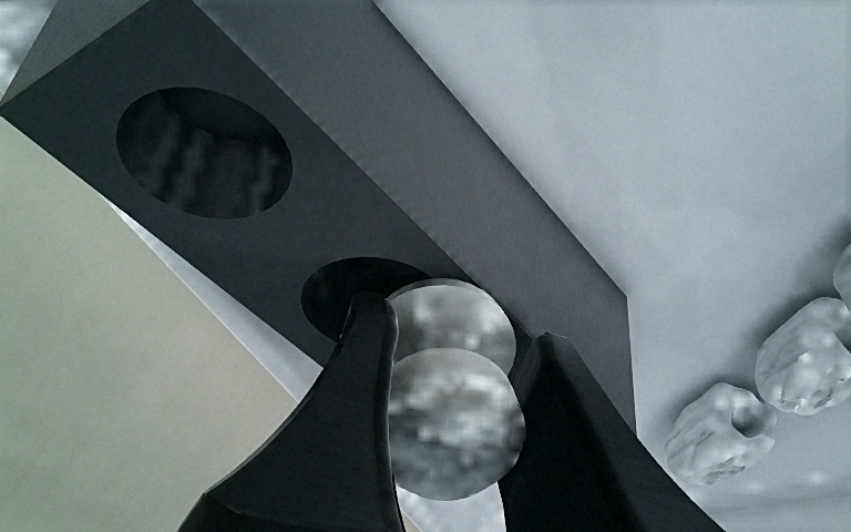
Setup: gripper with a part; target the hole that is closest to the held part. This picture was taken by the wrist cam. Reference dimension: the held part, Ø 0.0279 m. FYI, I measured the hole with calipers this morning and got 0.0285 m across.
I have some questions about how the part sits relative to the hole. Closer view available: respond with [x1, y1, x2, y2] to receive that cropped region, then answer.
[180, 112, 600, 532]
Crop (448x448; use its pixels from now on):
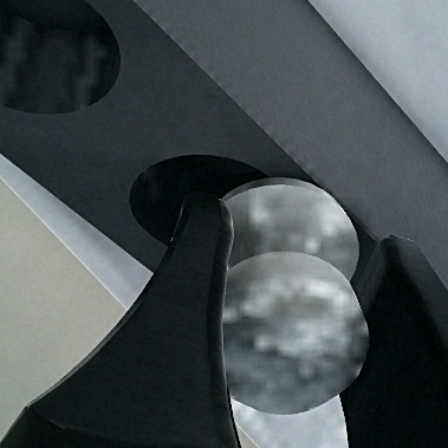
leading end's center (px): (276, 241)
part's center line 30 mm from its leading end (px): (284, 356)
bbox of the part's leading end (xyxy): [199, 175, 352, 301]
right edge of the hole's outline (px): (290, 218)
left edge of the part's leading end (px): (199, 235)
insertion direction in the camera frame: [0.08, -0.75, 0.66]
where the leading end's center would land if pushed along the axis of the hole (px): (278, 218)
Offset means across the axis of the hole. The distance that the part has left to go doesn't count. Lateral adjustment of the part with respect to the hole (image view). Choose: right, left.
Left
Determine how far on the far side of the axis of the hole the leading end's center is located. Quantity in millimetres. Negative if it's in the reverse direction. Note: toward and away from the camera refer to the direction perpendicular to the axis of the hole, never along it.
1
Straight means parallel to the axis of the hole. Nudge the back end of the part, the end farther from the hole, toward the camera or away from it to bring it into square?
Away from it
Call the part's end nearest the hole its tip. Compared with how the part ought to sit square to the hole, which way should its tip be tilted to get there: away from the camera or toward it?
Toward it
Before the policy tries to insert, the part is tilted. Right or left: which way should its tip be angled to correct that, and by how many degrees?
Right, 5 degrees
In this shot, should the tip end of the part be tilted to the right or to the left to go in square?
It should be tilted to the right.
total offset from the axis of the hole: 12 mm
